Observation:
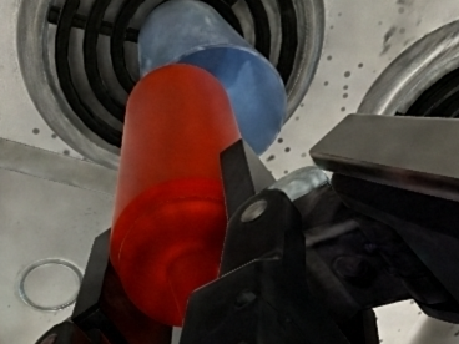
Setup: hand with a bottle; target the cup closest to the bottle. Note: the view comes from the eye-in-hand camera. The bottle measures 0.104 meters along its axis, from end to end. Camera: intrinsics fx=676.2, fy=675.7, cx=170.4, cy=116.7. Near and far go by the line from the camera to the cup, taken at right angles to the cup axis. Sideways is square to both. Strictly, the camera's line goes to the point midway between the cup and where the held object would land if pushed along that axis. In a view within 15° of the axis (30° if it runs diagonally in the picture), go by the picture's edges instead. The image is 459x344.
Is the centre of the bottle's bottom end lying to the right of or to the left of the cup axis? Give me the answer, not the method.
Left

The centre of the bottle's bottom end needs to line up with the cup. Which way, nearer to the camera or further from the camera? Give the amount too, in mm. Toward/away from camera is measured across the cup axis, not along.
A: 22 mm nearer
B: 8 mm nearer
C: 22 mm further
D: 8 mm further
D

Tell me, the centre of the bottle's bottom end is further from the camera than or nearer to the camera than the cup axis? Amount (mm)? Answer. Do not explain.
Nearer, 8 mm

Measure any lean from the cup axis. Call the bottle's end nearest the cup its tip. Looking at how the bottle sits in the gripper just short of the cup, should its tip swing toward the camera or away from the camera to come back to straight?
Its tip should swing 7.3° toward the camera.

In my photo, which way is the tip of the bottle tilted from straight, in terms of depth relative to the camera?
Away from the camera

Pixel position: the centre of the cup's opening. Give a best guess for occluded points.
(216, 112)

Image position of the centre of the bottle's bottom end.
(178, 112)

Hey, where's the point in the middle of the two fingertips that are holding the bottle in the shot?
(191, 211)

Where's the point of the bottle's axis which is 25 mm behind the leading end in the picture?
(181, 143)

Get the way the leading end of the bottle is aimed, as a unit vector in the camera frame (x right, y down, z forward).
[-0.02, -0.36, 0.93]

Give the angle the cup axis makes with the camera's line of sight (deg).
28.5°

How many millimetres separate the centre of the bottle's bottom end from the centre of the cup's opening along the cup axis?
5 mm

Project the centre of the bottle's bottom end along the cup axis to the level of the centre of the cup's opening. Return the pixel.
(175, 105)

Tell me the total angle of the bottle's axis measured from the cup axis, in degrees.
8.8°
